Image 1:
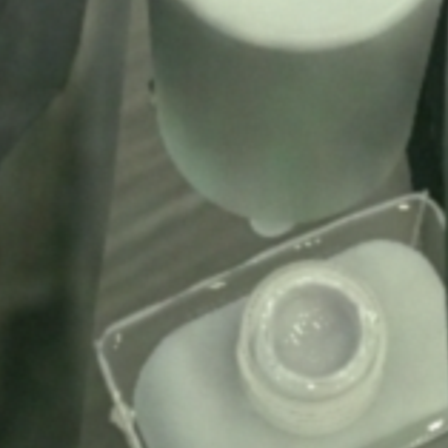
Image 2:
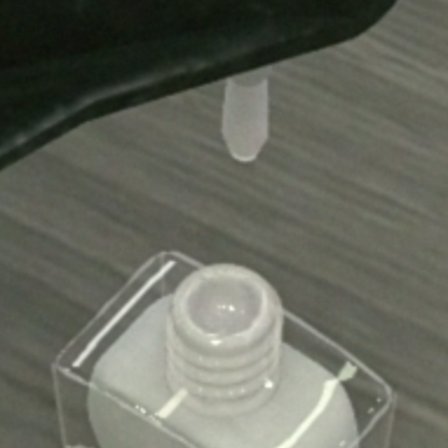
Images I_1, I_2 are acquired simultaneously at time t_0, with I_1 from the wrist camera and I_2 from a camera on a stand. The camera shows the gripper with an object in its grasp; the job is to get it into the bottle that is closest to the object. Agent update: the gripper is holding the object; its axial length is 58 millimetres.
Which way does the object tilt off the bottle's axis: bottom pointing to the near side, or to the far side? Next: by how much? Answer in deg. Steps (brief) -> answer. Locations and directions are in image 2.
If it were straight, the object would be seen about 40° from end-on
It's seen about 39° from end-on
Its tail end leans 40 - 39 = 1° to the near side, so its bottom points to the far side
Answer: Far side, 1°
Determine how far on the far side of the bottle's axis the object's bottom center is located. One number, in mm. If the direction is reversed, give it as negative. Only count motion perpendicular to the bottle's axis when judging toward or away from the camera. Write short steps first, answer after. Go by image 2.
Image 2: bottom at (243, 152), bottle at (224, 303)
Image 1: bottom at (276, 220), bottle at (314, 328)
Let g be the gap along the axis, d the offset away from image 2's camera, and s the offset to the right in image 2
s ≈ 1.5 mm
In image 2 it looks 14.2 mm out along the axis: 0.58 g + 0.81 d - 0.01 s = 14.2
In image 1 it looks -3.5 mm across the axis (right is positive): -0.92 d + 0.4 s = -3.5
Solving: g = 18.3 mm, d = 4.5 mm
Answer: 4.5
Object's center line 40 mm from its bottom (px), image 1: (291, 22)
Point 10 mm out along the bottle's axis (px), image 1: (317, 297)
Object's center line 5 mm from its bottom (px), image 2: (245, 118)
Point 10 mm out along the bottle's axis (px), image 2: (225, 243)
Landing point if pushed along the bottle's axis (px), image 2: (240, 267)
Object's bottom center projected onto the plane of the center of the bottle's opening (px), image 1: (274, 284)
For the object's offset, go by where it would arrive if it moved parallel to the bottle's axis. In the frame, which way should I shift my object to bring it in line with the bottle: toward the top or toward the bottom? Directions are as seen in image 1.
bottom
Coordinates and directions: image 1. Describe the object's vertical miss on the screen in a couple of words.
Too far up
